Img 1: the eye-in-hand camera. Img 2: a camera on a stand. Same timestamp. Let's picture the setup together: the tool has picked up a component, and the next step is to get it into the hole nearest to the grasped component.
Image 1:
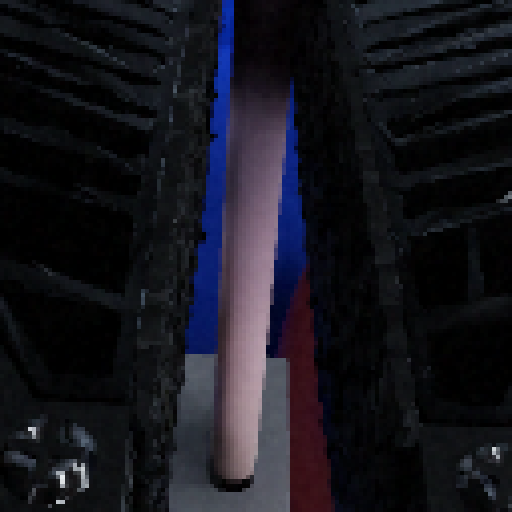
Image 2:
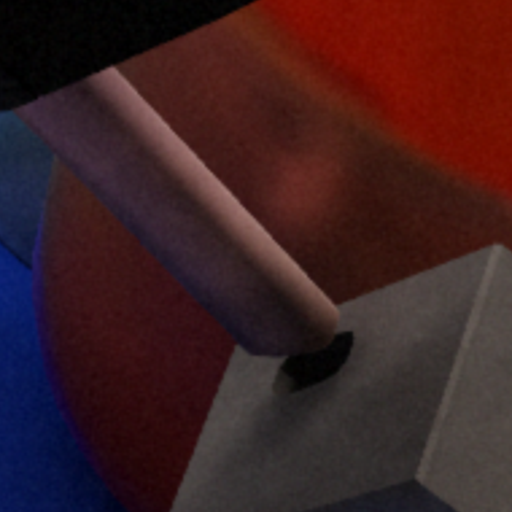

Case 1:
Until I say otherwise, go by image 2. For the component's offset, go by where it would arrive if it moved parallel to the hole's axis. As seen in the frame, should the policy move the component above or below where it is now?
Below
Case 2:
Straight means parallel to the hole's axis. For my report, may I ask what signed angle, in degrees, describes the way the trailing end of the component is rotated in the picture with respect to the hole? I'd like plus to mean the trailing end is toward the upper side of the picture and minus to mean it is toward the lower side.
+8°
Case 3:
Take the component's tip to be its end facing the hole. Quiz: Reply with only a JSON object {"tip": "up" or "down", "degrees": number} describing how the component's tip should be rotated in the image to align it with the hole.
{"tip": "up", "degrees": 8}
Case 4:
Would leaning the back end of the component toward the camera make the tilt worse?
Yes
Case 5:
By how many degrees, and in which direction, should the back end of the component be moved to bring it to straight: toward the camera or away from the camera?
9°, away from the camera
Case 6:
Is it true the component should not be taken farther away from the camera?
No
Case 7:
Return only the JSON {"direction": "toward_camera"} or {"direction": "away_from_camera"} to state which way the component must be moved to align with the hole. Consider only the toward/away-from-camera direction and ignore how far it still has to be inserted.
{"direction": "away_from_camera"}
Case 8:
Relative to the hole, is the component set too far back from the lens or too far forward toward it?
Too far forward toward the lens, 1.1 mm.
